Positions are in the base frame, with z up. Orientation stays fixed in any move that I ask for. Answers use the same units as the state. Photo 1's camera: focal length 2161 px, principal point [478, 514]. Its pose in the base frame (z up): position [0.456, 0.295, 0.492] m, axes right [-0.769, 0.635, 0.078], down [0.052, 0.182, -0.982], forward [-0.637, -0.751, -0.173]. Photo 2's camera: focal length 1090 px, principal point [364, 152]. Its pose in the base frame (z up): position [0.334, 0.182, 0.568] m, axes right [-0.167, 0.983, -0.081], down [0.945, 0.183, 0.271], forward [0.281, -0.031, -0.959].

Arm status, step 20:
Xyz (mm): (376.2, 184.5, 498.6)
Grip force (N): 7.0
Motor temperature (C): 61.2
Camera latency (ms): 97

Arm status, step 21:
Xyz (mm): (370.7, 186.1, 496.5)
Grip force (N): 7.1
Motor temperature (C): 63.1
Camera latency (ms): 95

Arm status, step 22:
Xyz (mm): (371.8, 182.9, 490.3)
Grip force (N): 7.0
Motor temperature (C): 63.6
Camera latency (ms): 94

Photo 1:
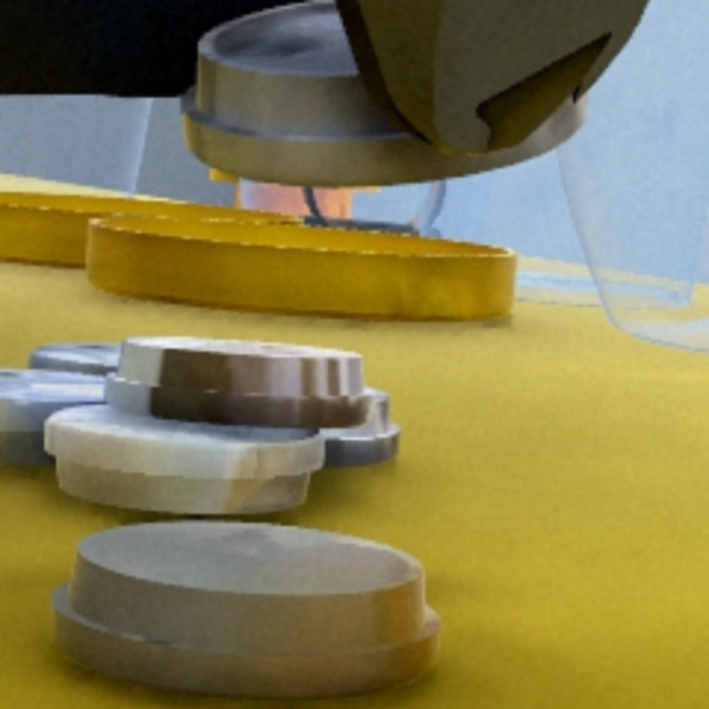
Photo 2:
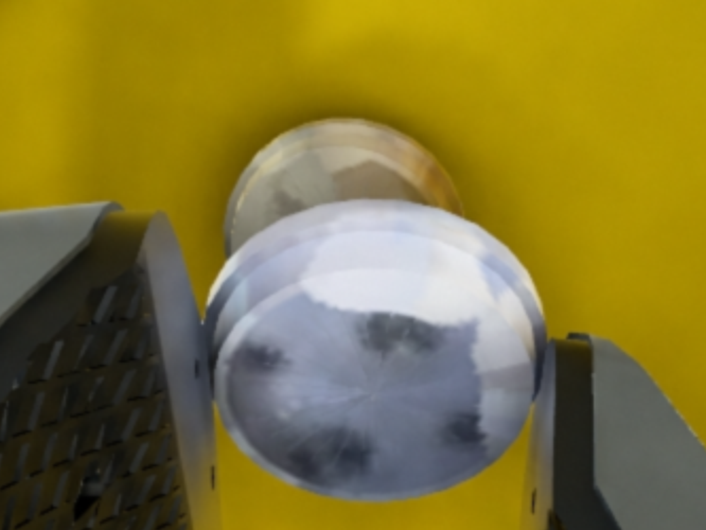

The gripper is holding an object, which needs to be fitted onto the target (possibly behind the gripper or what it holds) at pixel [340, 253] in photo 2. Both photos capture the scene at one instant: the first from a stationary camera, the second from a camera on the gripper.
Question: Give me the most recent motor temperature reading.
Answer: 63.6 C
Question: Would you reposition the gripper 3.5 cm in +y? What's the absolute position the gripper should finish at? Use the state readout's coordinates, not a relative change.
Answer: (371.8, 217.9, 490.3)
